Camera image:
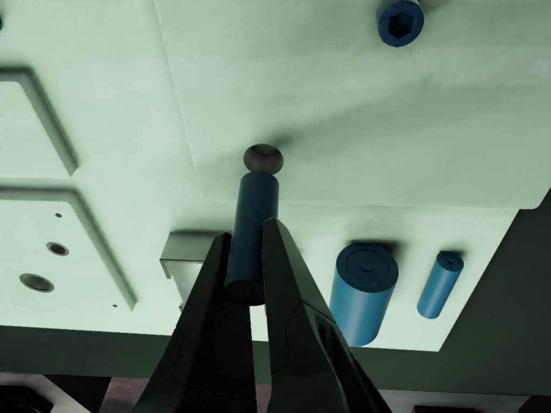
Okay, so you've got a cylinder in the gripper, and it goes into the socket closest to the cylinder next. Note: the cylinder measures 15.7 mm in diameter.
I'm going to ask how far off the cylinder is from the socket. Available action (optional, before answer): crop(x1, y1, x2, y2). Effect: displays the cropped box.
crop(160, 80, 390, 310)
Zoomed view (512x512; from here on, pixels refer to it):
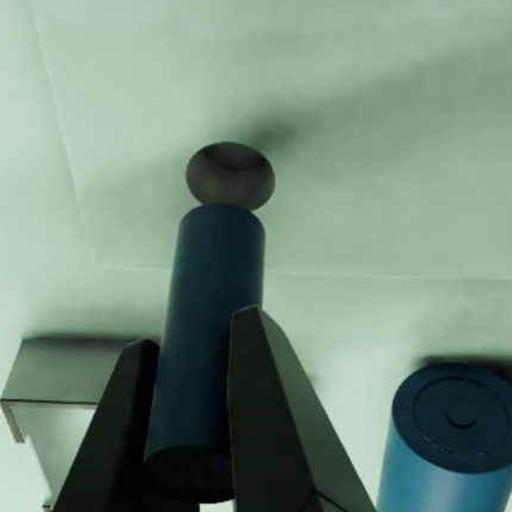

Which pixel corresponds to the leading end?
[221, 233]

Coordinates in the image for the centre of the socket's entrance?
[230, 179]

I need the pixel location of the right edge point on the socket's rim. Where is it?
[274, 187]

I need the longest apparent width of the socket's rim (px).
90 px

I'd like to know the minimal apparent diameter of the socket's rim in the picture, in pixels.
71 px

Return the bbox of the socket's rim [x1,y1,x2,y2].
[186, 142, 274, 213]

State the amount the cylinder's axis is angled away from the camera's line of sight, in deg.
44°

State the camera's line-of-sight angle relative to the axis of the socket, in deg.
38°

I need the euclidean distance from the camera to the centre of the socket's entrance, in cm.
16.1 cm

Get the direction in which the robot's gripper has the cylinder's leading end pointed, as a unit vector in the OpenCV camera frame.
[0.04, -0.73, 0.68]

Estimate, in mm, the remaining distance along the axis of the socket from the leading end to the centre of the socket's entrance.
13.4 mm

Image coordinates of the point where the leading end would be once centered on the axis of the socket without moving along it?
[222, 225]

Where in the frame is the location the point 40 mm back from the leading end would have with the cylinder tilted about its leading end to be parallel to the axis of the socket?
[190, 414]

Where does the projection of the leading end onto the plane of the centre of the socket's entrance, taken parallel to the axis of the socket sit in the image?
[229, 187]

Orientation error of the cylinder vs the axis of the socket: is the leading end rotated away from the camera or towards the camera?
Towards

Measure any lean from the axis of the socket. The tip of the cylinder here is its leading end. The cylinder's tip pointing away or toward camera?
toward

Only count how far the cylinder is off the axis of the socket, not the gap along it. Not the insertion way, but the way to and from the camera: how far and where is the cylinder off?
1.8 mm too far from the camera

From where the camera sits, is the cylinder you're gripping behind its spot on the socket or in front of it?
Behind

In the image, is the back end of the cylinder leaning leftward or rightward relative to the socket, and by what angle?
Rightward, 3°

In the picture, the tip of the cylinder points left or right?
left
